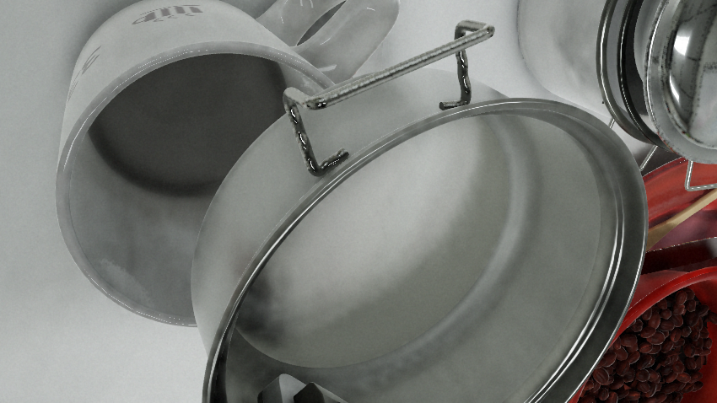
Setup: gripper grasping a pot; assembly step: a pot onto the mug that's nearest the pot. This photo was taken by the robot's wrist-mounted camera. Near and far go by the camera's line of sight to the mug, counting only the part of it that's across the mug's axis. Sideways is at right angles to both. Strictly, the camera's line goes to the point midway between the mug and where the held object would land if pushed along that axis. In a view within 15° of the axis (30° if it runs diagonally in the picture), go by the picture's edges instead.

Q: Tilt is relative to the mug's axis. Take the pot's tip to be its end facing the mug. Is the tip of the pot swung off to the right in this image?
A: No.
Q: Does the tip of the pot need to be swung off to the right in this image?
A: Yes.
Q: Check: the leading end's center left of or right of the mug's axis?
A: right
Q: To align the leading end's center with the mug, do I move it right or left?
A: left
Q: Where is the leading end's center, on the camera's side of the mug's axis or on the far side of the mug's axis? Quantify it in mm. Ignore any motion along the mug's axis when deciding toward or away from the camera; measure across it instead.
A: far side, 14.5 mm
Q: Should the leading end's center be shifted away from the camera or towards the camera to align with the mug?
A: towards
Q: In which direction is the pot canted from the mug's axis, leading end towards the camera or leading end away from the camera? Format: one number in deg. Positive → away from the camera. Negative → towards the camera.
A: -9
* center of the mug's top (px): [228, 196]
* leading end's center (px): [377, 237]
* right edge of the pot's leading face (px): [515, 147]
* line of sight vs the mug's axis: 24°
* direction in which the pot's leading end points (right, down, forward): [-0.50, -0.43, 0.76]
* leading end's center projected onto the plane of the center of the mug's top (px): [340, 188]
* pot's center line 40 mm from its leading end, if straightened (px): [448, 329]
